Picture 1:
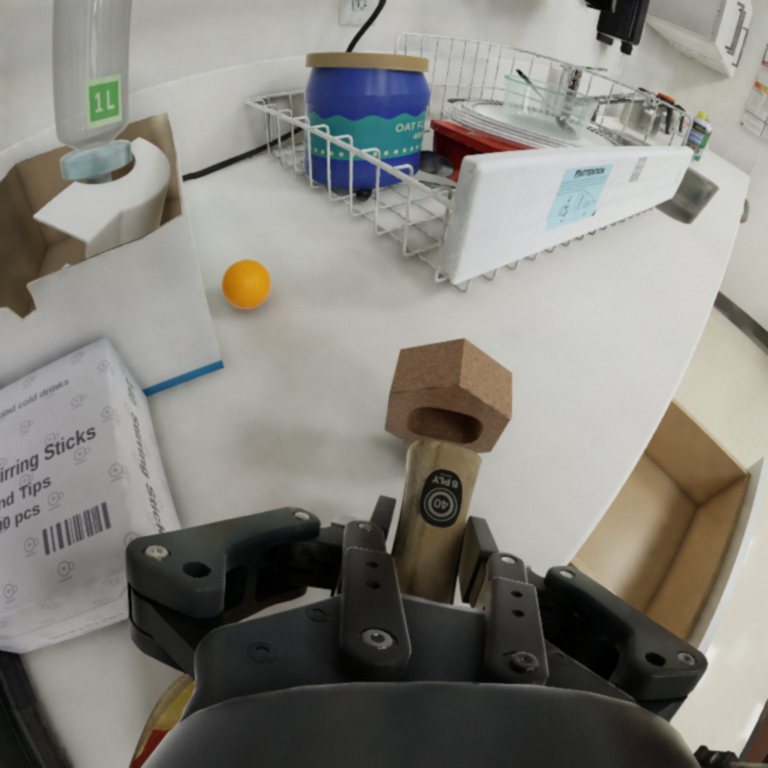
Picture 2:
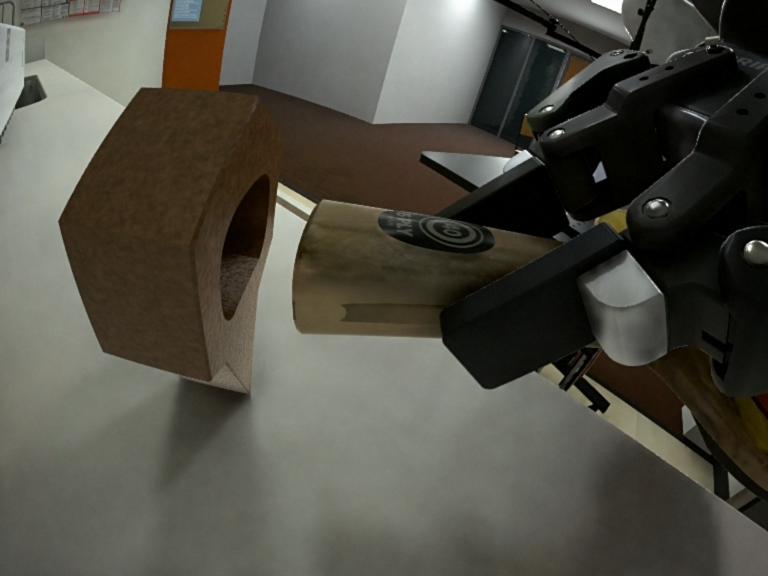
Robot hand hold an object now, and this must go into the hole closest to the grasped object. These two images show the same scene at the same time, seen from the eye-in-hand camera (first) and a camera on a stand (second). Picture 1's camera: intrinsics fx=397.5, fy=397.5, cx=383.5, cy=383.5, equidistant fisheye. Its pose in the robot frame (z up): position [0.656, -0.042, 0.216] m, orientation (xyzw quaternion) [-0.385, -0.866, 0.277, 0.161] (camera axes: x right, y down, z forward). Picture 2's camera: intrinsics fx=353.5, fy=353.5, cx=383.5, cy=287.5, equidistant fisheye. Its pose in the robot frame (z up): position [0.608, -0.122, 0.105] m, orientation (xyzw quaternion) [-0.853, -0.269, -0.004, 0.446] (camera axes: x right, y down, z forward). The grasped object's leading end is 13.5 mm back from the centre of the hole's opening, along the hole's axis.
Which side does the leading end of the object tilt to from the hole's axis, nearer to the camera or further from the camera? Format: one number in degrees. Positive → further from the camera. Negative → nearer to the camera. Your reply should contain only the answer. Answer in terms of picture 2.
7
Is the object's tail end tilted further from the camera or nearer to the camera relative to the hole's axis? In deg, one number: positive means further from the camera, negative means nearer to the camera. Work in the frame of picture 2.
-7
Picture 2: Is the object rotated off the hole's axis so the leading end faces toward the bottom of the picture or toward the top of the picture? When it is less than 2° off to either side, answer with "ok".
down
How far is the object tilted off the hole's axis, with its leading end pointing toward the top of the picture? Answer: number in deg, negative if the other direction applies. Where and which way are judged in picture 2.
-4
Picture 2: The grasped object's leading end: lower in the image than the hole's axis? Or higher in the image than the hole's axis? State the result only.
lower
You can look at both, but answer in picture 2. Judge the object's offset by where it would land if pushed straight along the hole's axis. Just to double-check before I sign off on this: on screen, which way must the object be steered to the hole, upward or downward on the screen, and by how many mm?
Upward, 2.0 mm
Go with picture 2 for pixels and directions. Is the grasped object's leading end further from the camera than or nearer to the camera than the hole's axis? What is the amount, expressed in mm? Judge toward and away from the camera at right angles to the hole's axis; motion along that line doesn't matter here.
4.9 mm further
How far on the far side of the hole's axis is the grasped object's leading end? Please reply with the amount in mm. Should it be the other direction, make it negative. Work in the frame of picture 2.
4.9
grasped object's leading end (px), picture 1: [444, 456]
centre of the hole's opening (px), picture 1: [444, 425]
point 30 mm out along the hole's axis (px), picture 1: [435, 484]
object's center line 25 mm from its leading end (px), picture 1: [435, 503]
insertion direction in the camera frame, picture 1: [0.21, -0.77, 0.60]
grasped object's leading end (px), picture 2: [306, 260]
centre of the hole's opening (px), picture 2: [248, 240]
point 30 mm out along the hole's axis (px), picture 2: [379, 265]
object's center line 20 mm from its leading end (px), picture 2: [391, 270]
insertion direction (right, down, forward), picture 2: [-0.97, -0.19, -0.16]
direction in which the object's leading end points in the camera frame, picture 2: [-0.99, -0.12, -0.04]
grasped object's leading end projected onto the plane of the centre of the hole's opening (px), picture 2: [251, 249]
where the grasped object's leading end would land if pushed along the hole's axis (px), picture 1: [448, 431]
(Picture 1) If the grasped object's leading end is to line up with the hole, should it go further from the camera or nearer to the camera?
nearer
